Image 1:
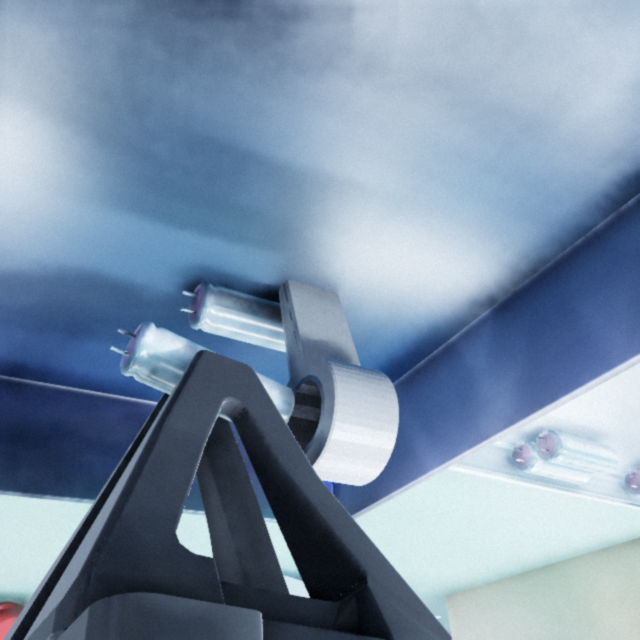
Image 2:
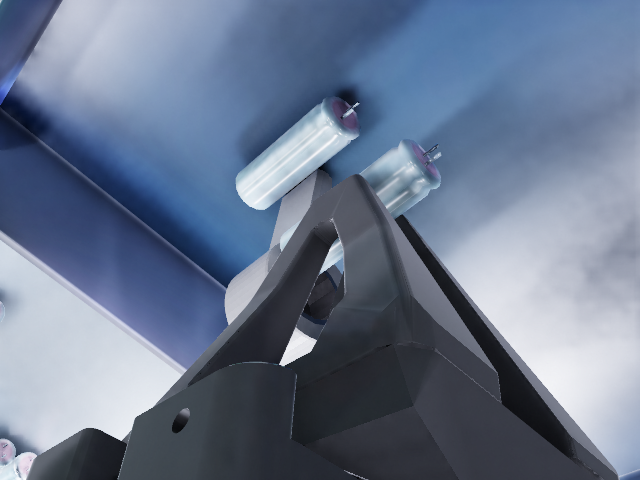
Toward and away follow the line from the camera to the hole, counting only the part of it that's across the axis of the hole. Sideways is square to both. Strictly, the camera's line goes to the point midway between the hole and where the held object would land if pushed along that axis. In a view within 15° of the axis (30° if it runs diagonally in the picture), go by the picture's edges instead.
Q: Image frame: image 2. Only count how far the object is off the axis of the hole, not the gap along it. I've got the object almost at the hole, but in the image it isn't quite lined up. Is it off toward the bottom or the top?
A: top
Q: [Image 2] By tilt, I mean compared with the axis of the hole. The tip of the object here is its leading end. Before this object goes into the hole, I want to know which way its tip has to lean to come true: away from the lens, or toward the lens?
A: Away from the lens
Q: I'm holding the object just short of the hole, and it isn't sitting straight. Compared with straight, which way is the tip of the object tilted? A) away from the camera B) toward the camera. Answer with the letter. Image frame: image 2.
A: B
